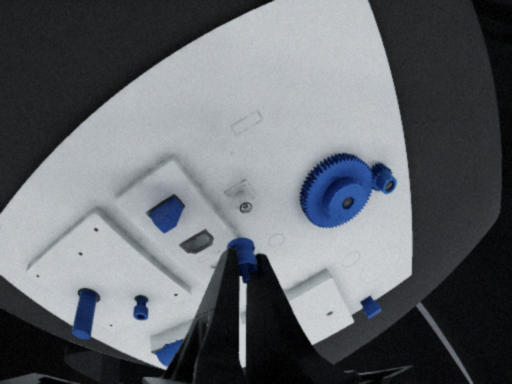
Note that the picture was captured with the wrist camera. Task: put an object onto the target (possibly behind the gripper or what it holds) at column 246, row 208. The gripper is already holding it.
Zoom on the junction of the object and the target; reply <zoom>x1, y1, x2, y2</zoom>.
<zoom>180, 200, 290, 310</zoom>
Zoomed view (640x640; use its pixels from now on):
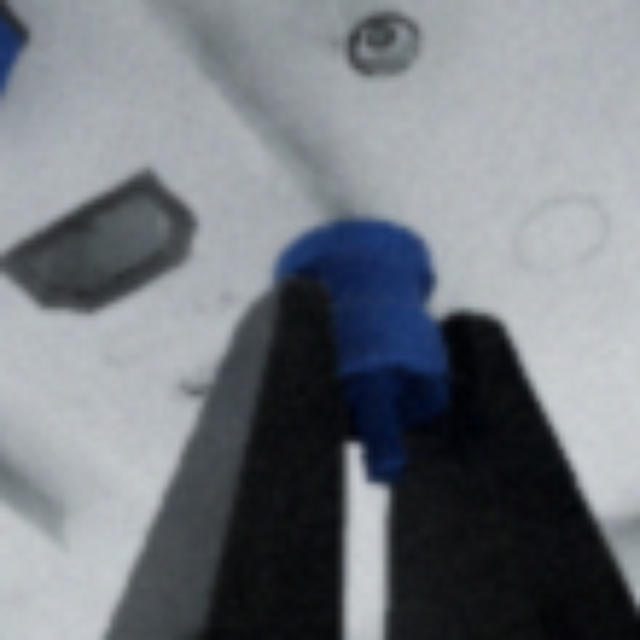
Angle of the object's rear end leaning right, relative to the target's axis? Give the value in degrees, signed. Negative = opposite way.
-7
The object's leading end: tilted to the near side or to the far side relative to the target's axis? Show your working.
Leading end at [351, 266]
20 mm back along its center line: [383, 452]
If it were straight, that would be at [402, 427]
The difference has a component of 20.2 px to the far side
At about 7.59 px/mm, that's 20.2 / 7.59 = 2.7 mm
Its rear end leans asin(2.7 / 20) = 8° that way, so its leading end points to the near side
=> near side
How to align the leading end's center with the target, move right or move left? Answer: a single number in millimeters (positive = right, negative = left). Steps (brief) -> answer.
Leading end at [351, 266], target at [384, 48]
Gap along the axis ≈ 32.8 mm
Pushed straight on, it lands at [288, 64]
Its miss has a component of 96.3 px left
Scale that way ≈ 9.18 px/mm
Offset = 96.3 / 9.18 = 10.5 mm
=> 10.5
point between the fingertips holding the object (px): [353, 311]
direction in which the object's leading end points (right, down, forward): [-0.17, -0.64, 0.75]
